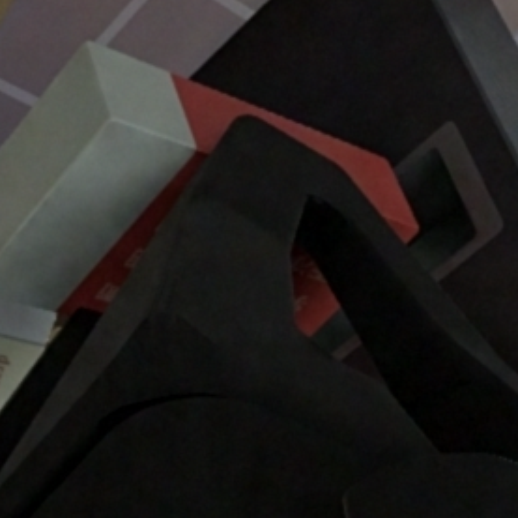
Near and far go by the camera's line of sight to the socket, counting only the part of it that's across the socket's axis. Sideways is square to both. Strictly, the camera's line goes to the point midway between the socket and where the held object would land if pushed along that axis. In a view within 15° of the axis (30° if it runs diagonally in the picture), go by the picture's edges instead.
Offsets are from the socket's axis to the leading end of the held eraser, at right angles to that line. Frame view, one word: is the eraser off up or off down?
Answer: down
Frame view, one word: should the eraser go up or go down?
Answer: up
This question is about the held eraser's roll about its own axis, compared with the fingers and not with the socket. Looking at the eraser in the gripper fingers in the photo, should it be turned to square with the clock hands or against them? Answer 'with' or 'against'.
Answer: against
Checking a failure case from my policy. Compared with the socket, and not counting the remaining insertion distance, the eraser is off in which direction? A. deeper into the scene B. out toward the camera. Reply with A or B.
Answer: A
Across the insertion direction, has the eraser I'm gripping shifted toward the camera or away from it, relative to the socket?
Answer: It has shifted away from the camera.
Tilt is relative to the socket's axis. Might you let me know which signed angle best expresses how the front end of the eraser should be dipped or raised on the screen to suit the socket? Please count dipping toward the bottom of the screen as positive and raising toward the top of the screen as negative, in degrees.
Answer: +7°
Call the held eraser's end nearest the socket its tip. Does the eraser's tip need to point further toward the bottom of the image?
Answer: Yes
